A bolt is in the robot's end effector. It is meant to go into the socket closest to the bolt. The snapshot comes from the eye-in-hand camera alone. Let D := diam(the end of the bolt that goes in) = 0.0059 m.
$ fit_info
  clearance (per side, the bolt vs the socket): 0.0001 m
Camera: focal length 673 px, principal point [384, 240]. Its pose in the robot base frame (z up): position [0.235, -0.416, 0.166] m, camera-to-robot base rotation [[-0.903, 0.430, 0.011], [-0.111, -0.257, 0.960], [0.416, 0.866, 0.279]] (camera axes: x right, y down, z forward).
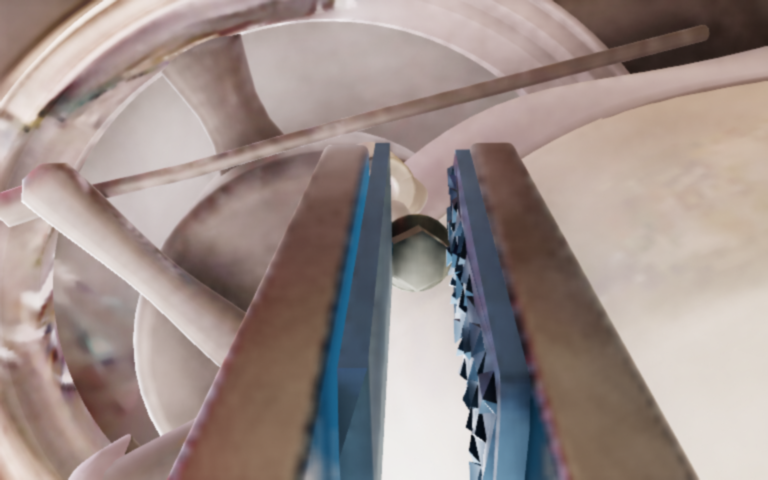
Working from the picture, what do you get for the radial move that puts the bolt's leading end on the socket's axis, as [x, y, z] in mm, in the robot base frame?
[-0.2, 0.0, -3.1]

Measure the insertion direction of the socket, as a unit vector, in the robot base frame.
[0.01, 1.00, 0.00]

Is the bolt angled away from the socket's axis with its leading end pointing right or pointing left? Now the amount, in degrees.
2 degrees right

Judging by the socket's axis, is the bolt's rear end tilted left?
Yes

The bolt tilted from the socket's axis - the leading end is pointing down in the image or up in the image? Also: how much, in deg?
2 degrees down

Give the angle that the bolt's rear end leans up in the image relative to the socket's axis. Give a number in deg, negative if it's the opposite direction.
+2

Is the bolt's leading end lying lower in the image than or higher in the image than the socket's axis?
Lower

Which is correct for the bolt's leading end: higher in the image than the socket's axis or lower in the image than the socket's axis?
Lower

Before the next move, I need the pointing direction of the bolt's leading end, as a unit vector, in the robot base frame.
[-0.01, 1.00, 0.06]

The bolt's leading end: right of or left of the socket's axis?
Right

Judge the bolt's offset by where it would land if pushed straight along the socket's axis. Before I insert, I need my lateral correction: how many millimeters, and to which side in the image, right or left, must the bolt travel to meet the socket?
1.1 mm, left

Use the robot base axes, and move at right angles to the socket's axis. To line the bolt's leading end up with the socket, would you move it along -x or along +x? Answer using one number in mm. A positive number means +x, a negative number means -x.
-0.2
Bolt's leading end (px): [393, 214]
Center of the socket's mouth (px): [381, 190]
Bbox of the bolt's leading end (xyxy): [379, 199, 408, 228]
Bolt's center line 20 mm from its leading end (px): [404, 234]
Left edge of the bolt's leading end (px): [378, 214]
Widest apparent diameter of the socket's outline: 30 px
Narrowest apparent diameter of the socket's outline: 29 px
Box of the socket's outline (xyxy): [366, 175, 396, 204]
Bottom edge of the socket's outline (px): [381, 205]
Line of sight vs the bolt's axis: 11 degrees
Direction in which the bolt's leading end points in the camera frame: [-0.08, -0.21, 0.97]

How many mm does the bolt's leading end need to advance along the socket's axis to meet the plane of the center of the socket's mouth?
Hard to tell from nearly end-on: roughly 6 to 22 mm. A side view would settle it.
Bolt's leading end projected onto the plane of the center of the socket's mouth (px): [386, 203]
